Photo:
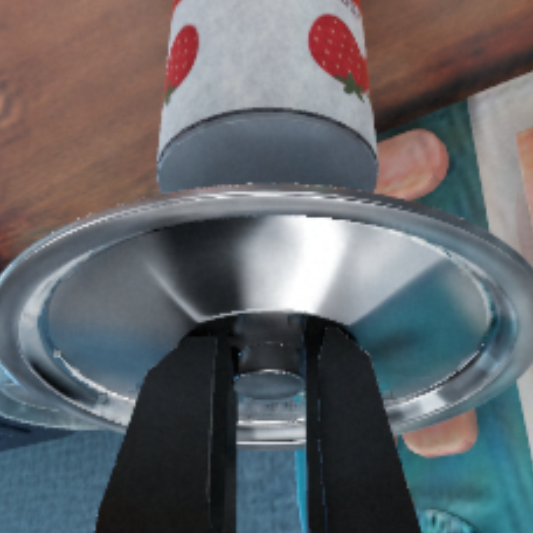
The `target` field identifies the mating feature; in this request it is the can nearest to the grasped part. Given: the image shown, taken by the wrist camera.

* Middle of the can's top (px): (268, 186)
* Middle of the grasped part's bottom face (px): (269, 337)
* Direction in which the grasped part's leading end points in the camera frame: [-0.01, -0.77, 0.63]
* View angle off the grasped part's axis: 63°
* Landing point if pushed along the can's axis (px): (268, 196)
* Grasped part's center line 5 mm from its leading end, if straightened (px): (269, 363)
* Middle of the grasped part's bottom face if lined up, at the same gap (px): (268, 329)
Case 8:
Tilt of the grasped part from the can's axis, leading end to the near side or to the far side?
Far side
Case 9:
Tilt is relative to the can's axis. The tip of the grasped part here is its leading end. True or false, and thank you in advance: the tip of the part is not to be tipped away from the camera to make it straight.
True
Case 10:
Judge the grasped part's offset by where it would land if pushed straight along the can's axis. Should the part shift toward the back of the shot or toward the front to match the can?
Toward the front
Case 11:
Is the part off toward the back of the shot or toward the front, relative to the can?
Toward the back
